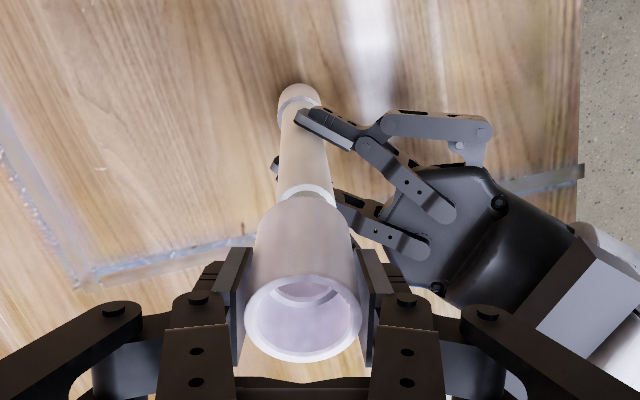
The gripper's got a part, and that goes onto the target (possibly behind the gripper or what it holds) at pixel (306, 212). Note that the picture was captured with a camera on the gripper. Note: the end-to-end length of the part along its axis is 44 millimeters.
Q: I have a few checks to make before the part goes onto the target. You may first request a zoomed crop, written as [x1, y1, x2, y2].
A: [160, 120, 420, 380]
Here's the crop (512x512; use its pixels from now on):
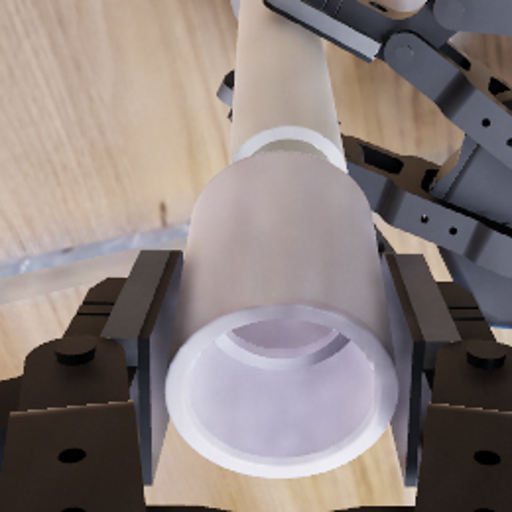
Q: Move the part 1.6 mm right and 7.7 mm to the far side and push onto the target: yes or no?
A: No. Tilt the part's rear end 3° to the near side, pivoting on its leading end. Then make that move, and guide it straight on.
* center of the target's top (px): (287, 181)
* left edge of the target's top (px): (227, 184)
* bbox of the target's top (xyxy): [228, 127, 346, 233]
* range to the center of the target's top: 20.4 cm
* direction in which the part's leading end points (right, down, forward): [-0.03, -0.48, 0.87]
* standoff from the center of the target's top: 33.8 mm
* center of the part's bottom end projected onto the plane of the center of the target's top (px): (279, 150)
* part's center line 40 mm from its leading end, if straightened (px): (287, 368)
